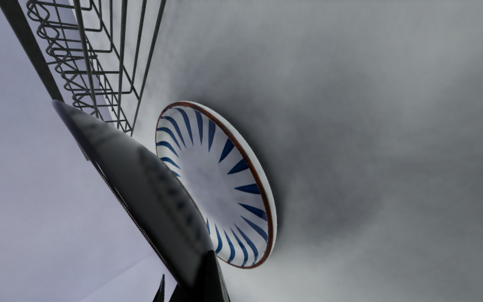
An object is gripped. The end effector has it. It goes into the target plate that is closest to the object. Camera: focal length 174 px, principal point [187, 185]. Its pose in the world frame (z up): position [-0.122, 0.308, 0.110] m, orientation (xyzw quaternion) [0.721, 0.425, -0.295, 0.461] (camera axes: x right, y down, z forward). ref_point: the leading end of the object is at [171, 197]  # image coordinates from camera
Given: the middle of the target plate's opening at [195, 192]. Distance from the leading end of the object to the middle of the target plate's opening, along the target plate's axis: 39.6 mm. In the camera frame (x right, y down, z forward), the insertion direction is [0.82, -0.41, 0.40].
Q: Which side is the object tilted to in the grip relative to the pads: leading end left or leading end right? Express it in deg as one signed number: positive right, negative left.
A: 49.9
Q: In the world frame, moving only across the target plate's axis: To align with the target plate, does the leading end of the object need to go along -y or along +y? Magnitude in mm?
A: Unclear from this view: probably between 40 mm -y and 28 mm -y. A closer look or another angle would help.
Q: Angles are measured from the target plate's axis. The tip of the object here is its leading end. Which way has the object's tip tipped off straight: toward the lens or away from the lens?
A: Toward the lens, by 4.4°.
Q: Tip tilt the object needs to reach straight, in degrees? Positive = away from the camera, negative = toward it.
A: +4.4°
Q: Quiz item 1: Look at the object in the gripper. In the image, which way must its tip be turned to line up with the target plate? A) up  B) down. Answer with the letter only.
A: B
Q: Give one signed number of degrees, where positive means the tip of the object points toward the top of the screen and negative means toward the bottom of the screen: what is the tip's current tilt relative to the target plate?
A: 8.1
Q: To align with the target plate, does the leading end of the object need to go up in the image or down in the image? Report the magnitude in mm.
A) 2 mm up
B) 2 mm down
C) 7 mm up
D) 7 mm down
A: D
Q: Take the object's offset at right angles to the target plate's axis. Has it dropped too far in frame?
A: No
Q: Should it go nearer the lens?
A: No
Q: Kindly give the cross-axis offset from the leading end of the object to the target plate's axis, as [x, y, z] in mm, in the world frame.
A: [7.2, -32.9, 0.0]
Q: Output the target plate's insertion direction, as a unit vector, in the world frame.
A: [0.00, 0.00, -1.00]
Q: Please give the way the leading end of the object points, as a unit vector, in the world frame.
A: [-0.14, 0.07, -0.99]
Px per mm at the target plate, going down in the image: 0.8
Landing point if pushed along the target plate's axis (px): [204, 180]
